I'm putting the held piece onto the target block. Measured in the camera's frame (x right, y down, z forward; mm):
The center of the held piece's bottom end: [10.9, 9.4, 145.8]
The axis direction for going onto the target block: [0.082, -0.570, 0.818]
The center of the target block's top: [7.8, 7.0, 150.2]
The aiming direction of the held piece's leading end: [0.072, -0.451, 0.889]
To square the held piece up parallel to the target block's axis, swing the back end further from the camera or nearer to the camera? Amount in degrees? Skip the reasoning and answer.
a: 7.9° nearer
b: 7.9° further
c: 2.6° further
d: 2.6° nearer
b

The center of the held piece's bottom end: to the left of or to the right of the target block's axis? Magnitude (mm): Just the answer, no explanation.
3.5 mm right

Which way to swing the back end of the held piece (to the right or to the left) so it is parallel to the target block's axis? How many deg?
0.5° left

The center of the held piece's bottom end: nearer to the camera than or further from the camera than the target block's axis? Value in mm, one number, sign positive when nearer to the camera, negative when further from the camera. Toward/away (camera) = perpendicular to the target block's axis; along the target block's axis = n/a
0.5
